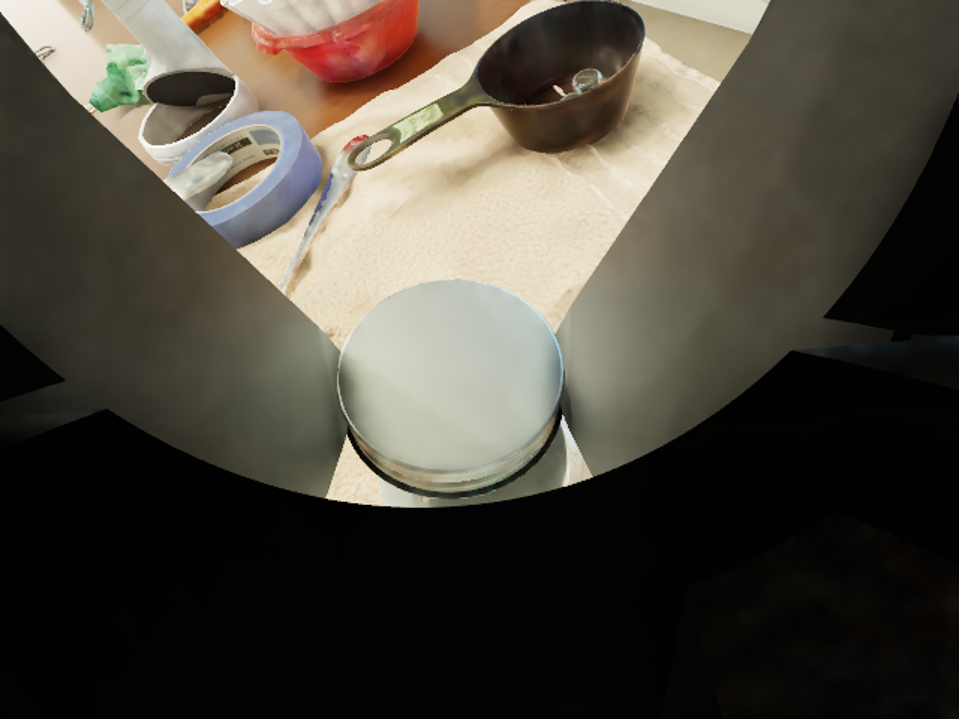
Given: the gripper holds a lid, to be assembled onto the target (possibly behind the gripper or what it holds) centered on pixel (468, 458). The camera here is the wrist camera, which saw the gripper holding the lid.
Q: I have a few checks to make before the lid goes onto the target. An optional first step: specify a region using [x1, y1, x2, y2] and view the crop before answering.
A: [240, 190, 700, 650]
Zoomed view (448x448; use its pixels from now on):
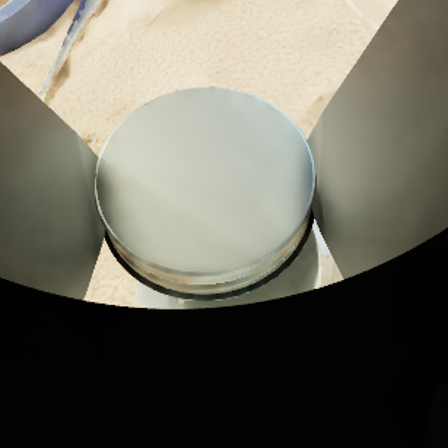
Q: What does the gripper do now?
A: Swing the lid's tail end 15 degrees left, pivoting on its lower end. Move the lid 1.3 mm right and 11.7 mm down in the image. Then slide it straight on.
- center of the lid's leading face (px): (207, 196)
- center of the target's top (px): (222, 261)
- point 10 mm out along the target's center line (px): (206, 242)
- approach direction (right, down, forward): [0.28, 0.50, 0.82]
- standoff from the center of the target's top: 6.2 mm
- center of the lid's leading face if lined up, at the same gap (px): (212, 250)
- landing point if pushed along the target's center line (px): (217, 209)
